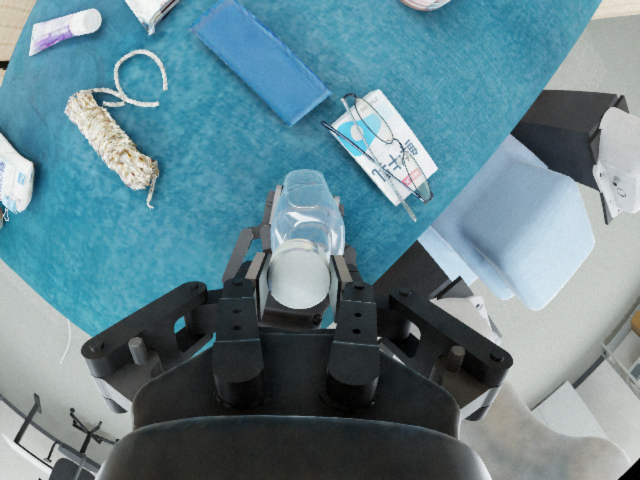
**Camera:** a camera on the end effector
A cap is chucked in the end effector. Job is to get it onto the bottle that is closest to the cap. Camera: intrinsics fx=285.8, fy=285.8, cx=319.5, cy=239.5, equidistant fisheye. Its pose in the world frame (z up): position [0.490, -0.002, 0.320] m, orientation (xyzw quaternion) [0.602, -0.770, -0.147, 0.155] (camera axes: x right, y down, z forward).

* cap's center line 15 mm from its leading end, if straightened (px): (299, 281)
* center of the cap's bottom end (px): (299, 267)
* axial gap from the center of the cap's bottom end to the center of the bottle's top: 2 mm
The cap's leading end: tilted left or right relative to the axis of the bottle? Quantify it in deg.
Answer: 0.0 degrees
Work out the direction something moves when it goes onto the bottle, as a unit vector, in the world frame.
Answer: [0.00, 0.00, -1.00]
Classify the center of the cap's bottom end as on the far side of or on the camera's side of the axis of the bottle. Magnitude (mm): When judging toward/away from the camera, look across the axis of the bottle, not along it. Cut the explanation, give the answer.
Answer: far side, 2 mm
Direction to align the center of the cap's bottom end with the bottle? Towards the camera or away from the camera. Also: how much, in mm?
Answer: towards, 2 mm
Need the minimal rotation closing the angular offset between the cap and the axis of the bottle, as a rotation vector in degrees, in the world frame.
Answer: [-2, -7, 0]
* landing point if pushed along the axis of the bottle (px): (299, 265)
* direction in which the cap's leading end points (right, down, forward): [-0.06, -0.30, 0.95]
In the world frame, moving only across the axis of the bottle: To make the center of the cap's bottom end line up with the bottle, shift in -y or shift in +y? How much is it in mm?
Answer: -y, 6 mm
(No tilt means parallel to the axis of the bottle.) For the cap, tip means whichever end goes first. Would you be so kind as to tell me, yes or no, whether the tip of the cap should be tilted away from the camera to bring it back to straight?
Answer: No
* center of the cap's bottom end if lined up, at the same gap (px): (309, 264)
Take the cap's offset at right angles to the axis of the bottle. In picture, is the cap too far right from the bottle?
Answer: No
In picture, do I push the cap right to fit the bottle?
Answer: Yes
